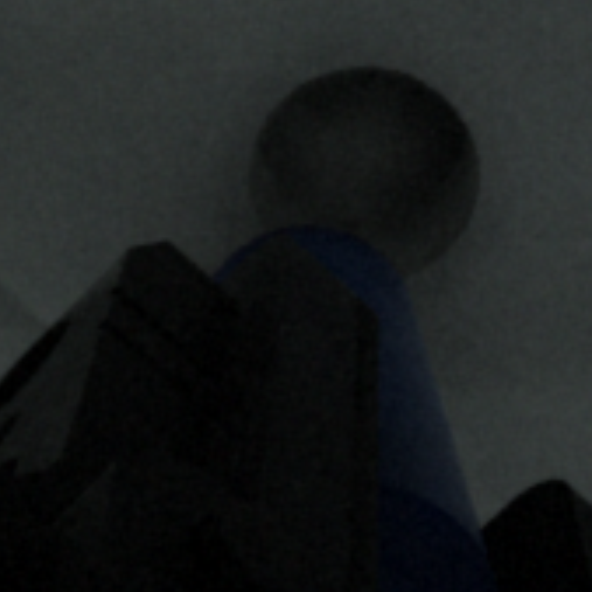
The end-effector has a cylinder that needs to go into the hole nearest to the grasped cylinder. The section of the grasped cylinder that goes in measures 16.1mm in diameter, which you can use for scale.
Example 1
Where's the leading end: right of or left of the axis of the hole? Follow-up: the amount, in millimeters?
left, 4.4 mm

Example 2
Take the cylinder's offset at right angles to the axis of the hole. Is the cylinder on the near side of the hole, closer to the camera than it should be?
No

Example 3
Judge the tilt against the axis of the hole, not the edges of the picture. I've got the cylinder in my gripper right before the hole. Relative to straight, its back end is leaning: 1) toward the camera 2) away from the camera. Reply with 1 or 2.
1

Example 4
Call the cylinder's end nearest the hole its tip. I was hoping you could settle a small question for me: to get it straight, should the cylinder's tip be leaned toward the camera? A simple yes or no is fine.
Yes
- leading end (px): (305, 329)
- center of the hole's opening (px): (364, 178)
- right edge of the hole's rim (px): (478, 177)
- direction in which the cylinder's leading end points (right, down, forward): [-0.13, -0.19, 0.97]
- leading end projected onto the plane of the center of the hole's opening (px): (306, 305)
